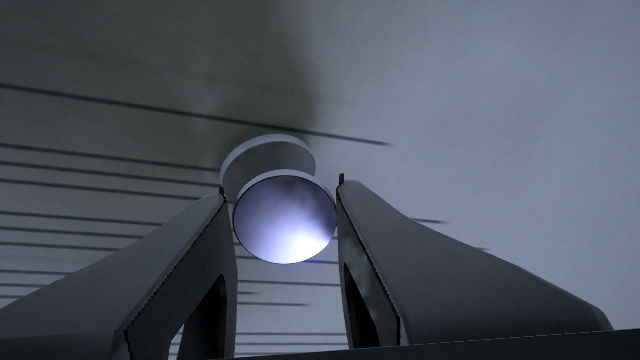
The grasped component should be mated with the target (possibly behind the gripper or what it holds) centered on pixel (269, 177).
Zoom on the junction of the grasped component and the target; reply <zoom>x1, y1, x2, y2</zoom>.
<zoom>170, 130, 370, 330</zoom>
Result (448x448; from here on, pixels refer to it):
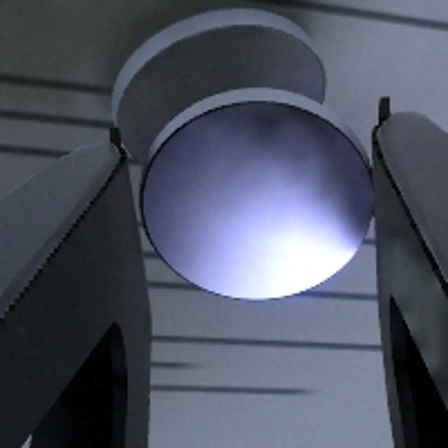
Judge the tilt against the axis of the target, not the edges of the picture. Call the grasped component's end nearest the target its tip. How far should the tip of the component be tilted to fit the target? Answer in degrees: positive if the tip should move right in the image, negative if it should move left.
-9°
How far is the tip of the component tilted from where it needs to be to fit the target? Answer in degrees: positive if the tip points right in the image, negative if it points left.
+9°
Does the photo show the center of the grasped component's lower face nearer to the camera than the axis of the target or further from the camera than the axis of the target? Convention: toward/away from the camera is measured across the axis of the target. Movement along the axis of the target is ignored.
Nearer
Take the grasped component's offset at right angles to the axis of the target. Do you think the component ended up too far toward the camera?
Yes
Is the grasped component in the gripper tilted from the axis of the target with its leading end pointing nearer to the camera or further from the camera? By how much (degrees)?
Further, 20 deg
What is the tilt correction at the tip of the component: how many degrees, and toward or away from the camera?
20° toward the camera
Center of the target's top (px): (222, 106)
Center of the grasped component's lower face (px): (256, 185)
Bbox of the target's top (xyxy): [115, 23, 327, 182]
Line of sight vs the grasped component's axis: 31 deg
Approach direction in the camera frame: [-0.28, -0.69, 0.67]
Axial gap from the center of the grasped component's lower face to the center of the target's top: 12.3 mm
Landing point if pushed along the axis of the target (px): (224, 87)
